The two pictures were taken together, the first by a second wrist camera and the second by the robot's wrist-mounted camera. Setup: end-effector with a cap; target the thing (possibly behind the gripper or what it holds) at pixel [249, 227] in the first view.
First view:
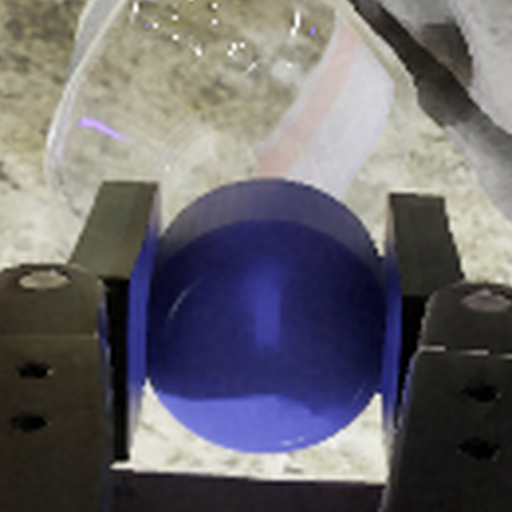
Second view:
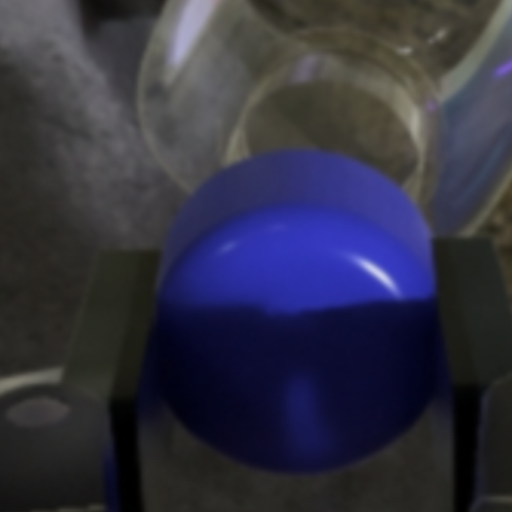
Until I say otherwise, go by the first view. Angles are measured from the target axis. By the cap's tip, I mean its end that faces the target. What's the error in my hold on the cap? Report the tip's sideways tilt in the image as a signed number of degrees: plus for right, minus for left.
4.5°
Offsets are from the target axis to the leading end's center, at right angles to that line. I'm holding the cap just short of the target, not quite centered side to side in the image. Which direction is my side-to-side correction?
Leftward.
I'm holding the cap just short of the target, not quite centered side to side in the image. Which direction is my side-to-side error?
Rightward.
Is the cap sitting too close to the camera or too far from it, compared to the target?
Too close
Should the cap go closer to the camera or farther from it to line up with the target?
Farther
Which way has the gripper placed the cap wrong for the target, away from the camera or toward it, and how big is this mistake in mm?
Toward the camera, 1.6 mm.
